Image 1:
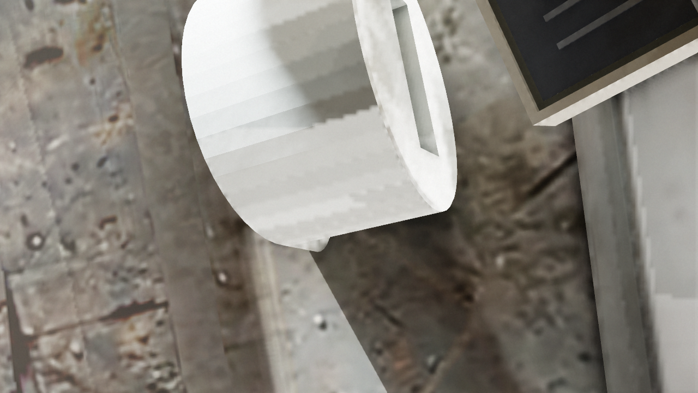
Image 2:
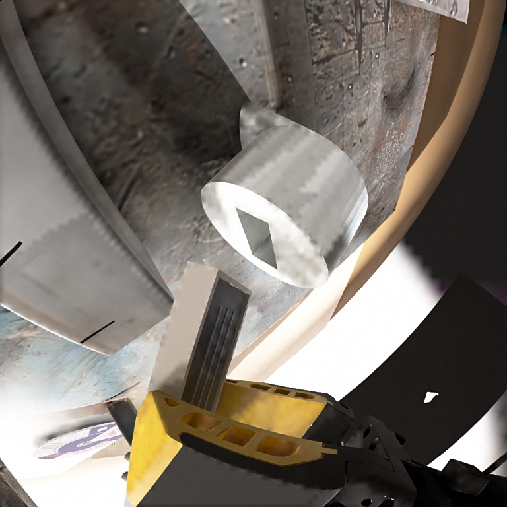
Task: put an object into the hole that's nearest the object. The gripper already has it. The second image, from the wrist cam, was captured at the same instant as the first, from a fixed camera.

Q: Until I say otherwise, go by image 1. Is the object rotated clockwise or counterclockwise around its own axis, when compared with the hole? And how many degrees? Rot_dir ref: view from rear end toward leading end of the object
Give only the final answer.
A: counterclockwise, 3 degrees

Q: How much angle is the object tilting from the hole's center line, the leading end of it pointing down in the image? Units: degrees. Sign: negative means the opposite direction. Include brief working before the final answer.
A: Leading end at [509, 51]
10 mm back along its center line: [546, 27]
If it were straight, that would be at [552, 37]
The difference has a component of 11.1 px up in the image
At about 4.37 px/mm, that's 11.1 / 4.37 = 2.5 mm
Its rear end leans asin(2.5 / 10) = 14° that way, so its leading end points down in the image
So: 14

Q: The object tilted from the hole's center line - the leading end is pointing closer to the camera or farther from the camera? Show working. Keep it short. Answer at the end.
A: If it were straight, the object would be seen about 86° from end-on
It's seen about 72° from end-on
Its rear end leans 86 - 72 = 14° closer to the camera, so its leading end points farther from the camera
So: farther
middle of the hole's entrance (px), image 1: [413, 71]
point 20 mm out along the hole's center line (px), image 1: [491, 46]
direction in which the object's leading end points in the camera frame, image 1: [-0.70, 0.39, 0.60]
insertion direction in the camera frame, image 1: [-0.90, 0.23, 0.37]
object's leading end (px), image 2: [224, 278]
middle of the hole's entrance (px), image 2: [259, 242]
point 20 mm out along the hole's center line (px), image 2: [232, 275]
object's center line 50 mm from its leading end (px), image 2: [190, 385]
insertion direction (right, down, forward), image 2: [0.59, -0.75, 0.30]
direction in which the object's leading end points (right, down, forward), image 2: [0.29, -0.92, 0.26]
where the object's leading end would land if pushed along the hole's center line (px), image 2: [256, 238]
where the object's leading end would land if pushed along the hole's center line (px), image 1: [416, 80]
